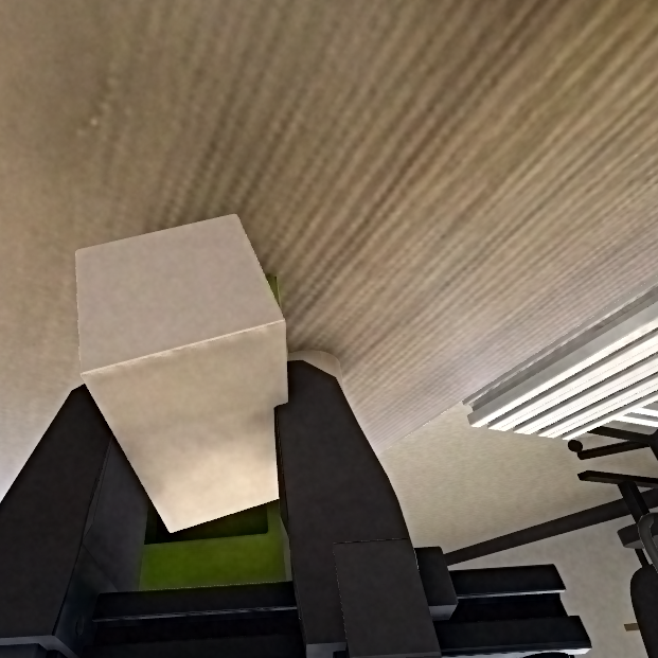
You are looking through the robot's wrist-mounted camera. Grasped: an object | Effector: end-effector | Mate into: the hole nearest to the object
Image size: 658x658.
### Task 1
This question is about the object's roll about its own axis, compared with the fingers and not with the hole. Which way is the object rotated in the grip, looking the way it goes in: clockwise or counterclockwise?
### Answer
counterclockwise
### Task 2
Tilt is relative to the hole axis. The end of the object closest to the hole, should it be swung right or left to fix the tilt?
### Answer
It should be swung right.
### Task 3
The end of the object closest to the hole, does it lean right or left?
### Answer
It leans left.
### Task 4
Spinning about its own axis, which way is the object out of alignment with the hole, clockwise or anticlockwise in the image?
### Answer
It's out anticlockwise.
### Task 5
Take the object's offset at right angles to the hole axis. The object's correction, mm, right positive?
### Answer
-5 mm
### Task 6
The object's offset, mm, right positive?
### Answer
5 mm
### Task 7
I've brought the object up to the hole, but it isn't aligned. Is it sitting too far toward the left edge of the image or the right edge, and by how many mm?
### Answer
The right edge, 5 mm
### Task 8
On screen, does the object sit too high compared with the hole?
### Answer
Yes
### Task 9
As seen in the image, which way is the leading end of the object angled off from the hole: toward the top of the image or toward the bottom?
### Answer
bottom
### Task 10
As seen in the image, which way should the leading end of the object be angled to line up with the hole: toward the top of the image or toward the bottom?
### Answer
top
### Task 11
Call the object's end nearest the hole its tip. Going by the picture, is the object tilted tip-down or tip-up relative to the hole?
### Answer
tip-down
